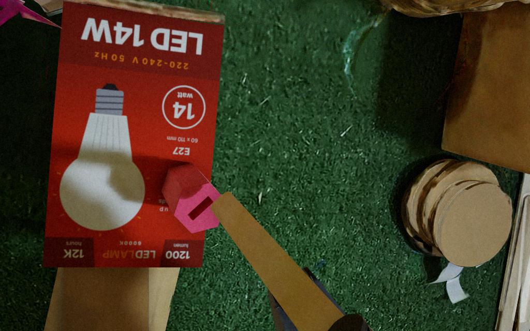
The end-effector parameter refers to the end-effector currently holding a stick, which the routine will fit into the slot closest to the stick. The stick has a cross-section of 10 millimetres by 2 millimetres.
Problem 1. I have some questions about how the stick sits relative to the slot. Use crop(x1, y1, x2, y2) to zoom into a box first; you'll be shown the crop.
crop(150, 140, 250, 240)
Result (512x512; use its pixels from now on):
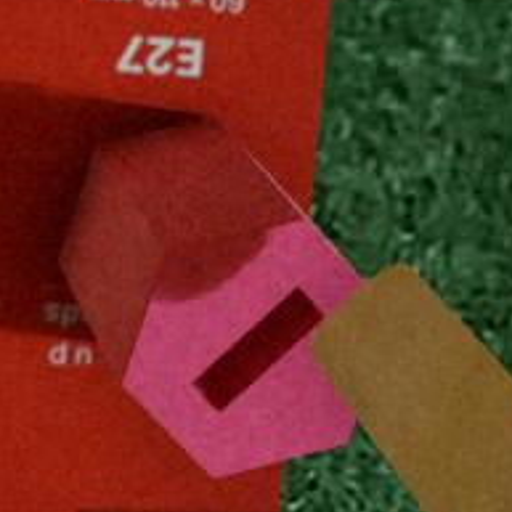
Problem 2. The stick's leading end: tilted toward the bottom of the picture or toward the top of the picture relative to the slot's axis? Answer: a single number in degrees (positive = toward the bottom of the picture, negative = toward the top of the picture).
-1.2
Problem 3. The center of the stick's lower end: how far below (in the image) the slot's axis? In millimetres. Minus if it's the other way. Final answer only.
-6
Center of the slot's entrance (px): x=258, y=350
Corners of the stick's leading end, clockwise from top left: x=306, y=334, x=392, y=258, x=408, y=277, x=322, y=352
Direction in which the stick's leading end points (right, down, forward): [-0.30, -0.22, 0.93]
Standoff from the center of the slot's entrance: 11 mm
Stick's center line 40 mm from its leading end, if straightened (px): x=495, y=470
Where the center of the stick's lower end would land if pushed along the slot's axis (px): x=326, y=268
